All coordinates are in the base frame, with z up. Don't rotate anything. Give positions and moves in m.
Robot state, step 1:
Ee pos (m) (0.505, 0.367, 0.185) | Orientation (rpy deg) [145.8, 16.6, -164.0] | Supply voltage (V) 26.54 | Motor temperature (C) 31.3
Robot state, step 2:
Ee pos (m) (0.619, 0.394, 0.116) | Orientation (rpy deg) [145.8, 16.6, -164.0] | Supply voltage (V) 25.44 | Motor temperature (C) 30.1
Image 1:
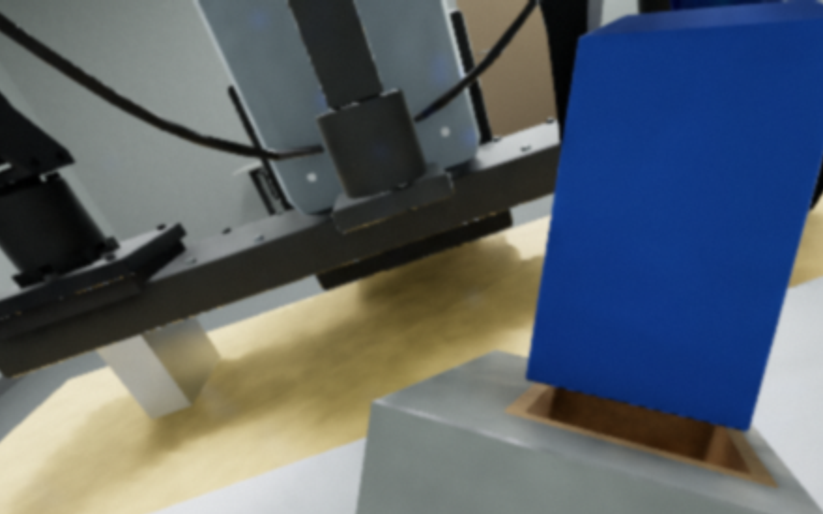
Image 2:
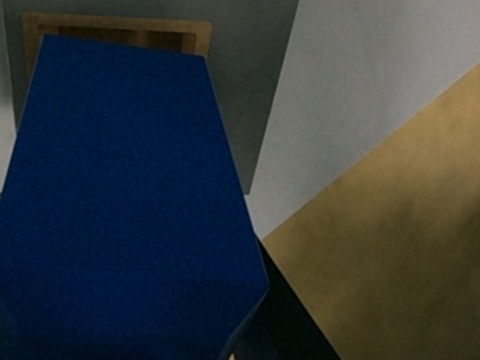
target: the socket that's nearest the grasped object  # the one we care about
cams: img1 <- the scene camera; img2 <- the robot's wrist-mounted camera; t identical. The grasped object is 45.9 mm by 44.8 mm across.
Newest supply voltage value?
25.44 V
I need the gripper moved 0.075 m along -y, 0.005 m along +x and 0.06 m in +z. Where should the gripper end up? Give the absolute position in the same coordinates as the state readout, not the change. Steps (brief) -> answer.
Now at (0.619, 0.394, 0.116)
Move by (0.005, -0.075, 0.060)
x: 0.619 + 0.005 = 0.624
y: 0.394 - 0.075 = 0.319
z: 0.116 + 0.060 = 0.176
Answer: (0.624, 0.319, 0.176)
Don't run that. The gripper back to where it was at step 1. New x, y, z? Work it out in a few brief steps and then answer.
Now at (0.619, 0.394, 0.116)
Move by (-0.114, -0.027, 0.069)
x: 0.619 - 0.114 = 0.505
y: 0.394 - 0.027 = 0.367
z: 0.116 + 0.069 = 0.185
Answer: (0.505, 0.367, 0.185)
